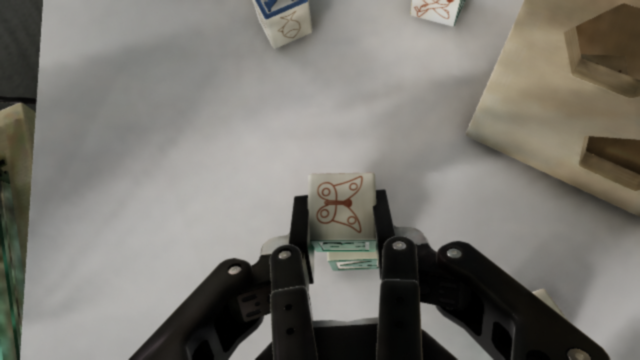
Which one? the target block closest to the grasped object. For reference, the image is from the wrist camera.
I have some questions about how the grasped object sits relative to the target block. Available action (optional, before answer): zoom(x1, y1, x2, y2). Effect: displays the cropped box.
zoom(280, 170, 430, 320)
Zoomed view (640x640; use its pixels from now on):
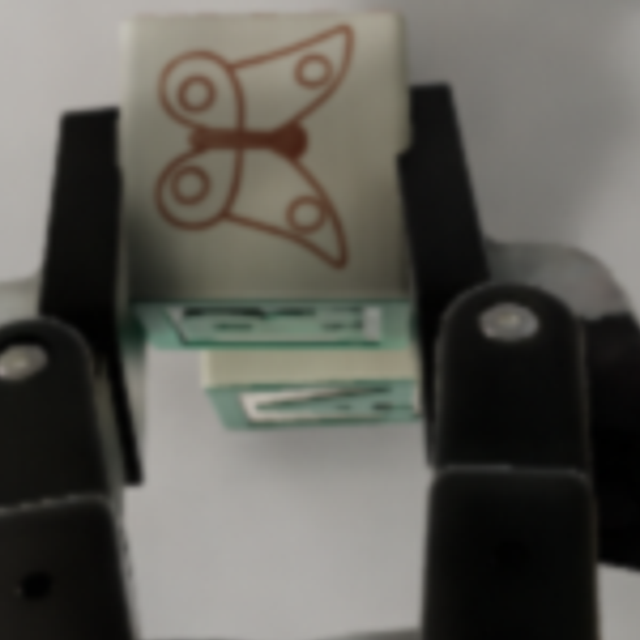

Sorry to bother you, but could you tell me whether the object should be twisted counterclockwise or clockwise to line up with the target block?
Counterclockwise

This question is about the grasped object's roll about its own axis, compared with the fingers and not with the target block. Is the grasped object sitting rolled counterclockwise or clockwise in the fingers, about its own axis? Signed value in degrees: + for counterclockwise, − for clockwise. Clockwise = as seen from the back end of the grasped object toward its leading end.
-4
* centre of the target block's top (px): (323, 252)
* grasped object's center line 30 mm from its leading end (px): (264, 151)

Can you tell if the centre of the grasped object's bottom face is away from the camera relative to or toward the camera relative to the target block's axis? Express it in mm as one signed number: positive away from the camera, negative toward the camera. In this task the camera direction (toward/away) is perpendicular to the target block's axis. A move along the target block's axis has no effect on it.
4.4
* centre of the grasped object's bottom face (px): (278, 220)
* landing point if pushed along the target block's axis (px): (279, 223)

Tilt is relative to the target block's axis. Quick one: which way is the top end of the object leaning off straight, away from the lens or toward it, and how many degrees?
Toward the lens, 2°

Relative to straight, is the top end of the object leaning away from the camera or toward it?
It leans 2 degrees toward the camera.

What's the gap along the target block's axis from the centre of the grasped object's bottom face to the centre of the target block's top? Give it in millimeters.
Unclear when looking along the axis: probably 0 to 19 mm. A side view would help.
